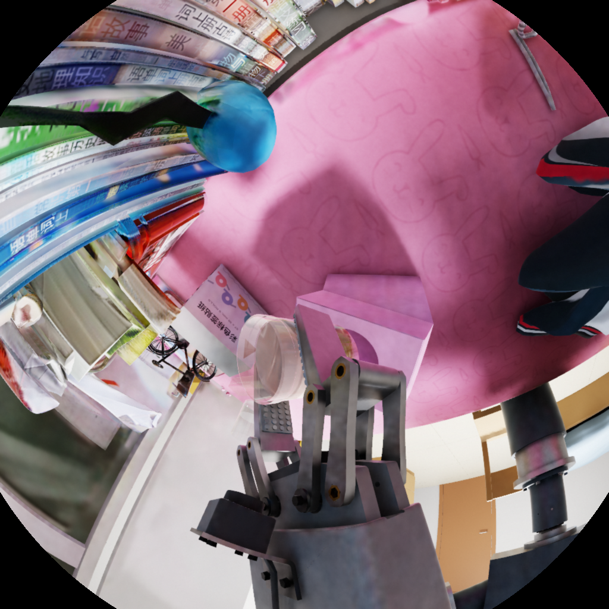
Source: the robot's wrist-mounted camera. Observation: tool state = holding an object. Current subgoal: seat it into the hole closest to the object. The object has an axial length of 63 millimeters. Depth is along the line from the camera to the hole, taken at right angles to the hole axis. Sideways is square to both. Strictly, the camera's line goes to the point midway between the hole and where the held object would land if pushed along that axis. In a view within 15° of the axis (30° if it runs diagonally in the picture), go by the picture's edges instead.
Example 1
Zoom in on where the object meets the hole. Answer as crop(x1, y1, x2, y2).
crop(250, 240, 450, 440)
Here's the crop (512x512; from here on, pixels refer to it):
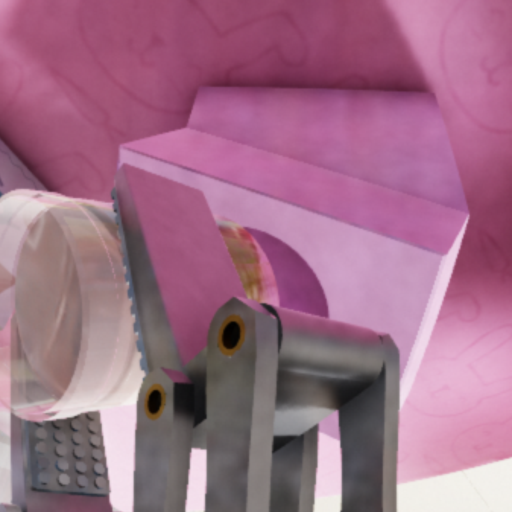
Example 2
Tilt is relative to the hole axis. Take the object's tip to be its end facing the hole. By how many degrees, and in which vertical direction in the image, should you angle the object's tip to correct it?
22° up
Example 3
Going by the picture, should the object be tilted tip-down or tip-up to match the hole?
tip-up
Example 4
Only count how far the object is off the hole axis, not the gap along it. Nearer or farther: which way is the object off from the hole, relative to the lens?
Nearer
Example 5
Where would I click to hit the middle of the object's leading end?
[207, 300]
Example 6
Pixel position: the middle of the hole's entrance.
[248, 303]
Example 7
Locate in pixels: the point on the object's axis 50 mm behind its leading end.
[63, 303]
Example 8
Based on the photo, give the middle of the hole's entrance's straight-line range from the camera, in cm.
21.2 cm
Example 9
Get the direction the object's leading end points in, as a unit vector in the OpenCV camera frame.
[0.76, 0.12, 0.63]
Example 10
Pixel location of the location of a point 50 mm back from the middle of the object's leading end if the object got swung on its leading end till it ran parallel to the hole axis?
[94, 374]
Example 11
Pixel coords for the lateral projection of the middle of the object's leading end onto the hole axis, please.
[206, 335]
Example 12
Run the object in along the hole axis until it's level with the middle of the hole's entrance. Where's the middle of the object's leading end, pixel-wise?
[249, 271]
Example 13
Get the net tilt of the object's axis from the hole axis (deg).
22 degrees
